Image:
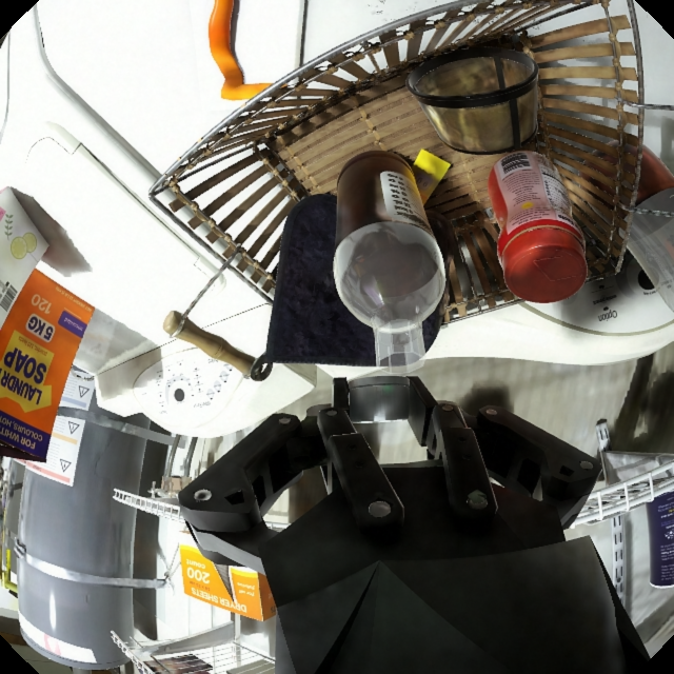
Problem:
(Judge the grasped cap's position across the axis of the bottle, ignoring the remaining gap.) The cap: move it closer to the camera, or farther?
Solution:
Closer
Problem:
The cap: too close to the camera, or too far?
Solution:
Too far
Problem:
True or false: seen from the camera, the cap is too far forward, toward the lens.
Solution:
False
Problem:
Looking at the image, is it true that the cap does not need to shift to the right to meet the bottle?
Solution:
No
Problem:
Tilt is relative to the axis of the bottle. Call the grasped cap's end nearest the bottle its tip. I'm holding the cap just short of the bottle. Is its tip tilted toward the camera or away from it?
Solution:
Toward the camera.
